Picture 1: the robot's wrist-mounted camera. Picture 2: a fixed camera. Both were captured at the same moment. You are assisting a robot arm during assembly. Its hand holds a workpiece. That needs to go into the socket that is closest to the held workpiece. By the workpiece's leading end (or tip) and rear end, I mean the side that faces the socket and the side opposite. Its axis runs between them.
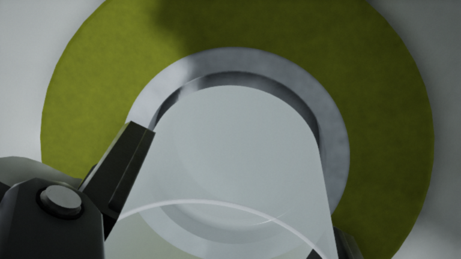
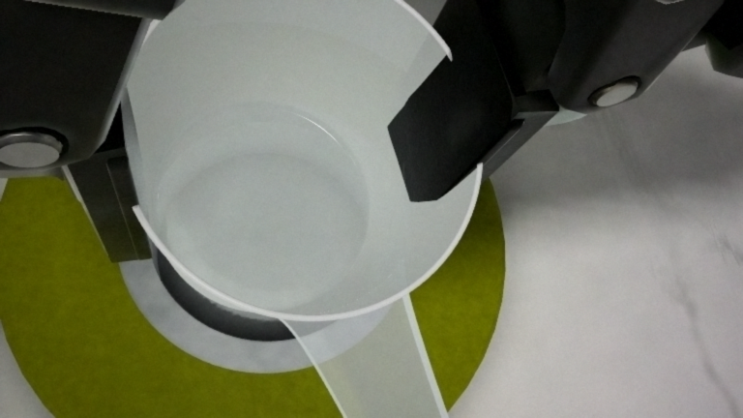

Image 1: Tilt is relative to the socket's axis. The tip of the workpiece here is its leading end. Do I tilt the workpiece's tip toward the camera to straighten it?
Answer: No.
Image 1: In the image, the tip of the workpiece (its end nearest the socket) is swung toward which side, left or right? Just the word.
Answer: right
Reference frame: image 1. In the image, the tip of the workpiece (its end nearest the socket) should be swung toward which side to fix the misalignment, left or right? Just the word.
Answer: left
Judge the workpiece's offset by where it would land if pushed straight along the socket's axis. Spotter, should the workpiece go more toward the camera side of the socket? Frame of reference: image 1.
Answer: No
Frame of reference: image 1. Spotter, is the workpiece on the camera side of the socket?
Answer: Yes
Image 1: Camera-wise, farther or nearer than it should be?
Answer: Nearer
